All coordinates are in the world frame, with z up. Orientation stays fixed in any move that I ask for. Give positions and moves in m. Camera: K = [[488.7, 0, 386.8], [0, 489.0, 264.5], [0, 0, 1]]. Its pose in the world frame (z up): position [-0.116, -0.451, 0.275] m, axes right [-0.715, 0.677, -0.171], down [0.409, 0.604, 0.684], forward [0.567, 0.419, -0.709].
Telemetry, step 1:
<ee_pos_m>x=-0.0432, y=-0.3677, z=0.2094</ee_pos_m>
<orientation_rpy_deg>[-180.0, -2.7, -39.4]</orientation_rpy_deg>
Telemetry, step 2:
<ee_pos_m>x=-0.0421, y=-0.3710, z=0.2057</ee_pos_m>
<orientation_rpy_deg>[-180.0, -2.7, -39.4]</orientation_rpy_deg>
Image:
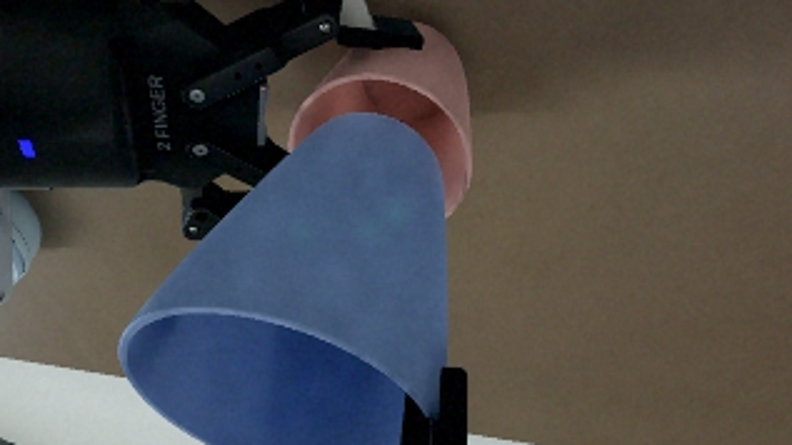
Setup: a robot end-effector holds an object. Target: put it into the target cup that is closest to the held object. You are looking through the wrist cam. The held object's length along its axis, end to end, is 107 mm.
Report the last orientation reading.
[-180.0, -2.7, -39.4]
